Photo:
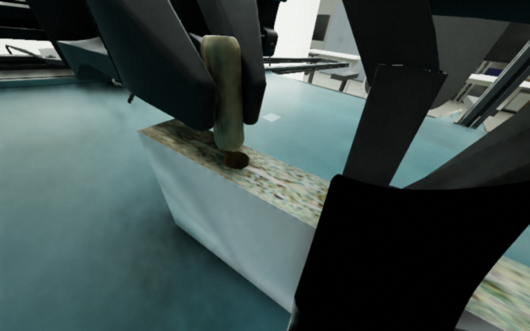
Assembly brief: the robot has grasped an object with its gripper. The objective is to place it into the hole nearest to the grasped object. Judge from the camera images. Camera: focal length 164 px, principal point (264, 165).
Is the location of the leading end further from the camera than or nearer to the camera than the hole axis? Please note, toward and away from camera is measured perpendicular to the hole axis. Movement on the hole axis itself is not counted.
further
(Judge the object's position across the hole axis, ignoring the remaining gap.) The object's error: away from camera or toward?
Away from the camera.
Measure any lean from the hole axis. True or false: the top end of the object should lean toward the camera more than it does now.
True
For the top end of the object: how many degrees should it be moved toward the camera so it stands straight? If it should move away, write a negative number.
+5°
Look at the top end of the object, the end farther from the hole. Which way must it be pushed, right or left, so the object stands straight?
Right
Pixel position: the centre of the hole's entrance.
(236, 159)
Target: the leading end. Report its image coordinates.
(230, 146)
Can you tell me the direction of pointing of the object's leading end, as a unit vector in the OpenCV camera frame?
[-0.03, 0.83, 0.56]
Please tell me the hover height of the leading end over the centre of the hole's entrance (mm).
2.7
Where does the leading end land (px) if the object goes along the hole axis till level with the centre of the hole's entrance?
(230, 154)
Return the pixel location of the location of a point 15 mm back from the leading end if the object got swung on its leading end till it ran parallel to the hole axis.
(228, 90)
